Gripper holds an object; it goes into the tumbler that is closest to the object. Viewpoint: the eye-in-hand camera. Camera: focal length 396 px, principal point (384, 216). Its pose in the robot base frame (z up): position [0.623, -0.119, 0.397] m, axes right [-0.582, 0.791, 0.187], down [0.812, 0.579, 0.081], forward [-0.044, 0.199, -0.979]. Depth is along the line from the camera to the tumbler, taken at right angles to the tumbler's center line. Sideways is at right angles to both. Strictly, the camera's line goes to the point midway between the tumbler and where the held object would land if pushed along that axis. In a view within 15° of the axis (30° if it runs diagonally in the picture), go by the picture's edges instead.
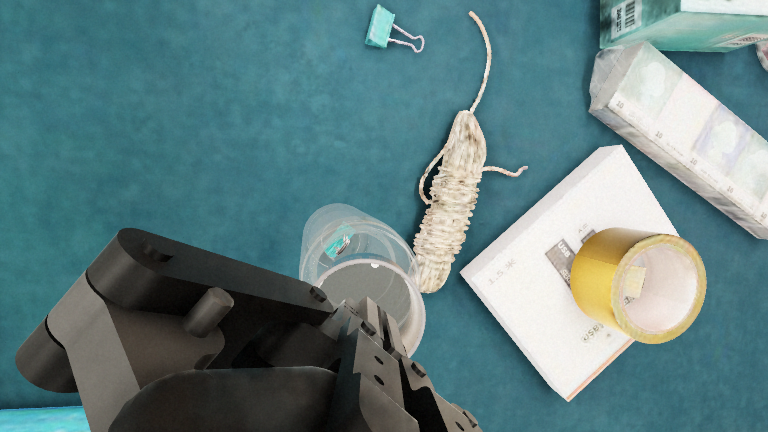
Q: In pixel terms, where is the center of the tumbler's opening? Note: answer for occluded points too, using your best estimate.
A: (363, 285)
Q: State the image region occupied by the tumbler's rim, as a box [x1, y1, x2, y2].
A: [309, 232, 414, 336]
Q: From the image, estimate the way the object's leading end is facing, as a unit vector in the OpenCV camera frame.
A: [-0.06, -0.09, 0.99]
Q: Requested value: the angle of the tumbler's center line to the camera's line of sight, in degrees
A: 17
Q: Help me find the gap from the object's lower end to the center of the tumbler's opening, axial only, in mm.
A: 19.6
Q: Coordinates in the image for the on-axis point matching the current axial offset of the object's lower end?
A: (369, 296)
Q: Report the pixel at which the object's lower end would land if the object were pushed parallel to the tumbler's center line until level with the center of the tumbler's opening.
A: (358, 291)
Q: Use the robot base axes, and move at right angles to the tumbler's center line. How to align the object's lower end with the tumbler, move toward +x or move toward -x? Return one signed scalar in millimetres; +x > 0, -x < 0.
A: -4.1
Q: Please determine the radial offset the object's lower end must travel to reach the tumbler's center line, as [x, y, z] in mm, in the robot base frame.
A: [-4.1, 0.2, 0.0]
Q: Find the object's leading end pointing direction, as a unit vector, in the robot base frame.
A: [-0.08, 0.10, -0.99]
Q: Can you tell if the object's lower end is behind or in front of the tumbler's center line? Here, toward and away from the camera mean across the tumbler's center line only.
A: Behind
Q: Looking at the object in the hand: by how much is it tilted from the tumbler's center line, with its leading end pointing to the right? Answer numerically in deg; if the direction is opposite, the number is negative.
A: 7
